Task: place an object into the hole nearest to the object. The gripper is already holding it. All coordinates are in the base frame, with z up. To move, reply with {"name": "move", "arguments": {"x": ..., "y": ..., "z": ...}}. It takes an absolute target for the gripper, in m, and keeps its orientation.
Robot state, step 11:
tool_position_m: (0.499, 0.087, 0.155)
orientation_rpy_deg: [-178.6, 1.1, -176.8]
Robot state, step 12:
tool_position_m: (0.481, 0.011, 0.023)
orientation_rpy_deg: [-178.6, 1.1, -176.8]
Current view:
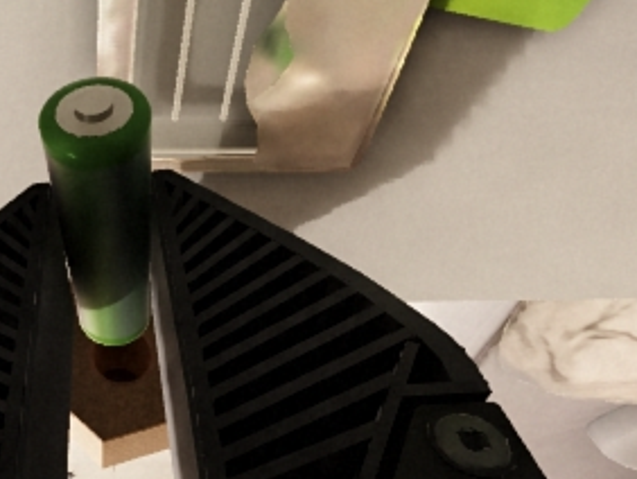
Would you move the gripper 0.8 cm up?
{"name": "move", "arguments": {"x": 0.481, "y": 0.011, "z": 0.031}}

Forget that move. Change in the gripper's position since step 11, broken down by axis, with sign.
(-0.018, -0.076, -0.132)

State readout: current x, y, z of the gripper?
(0.481, 0.011, 0.023)
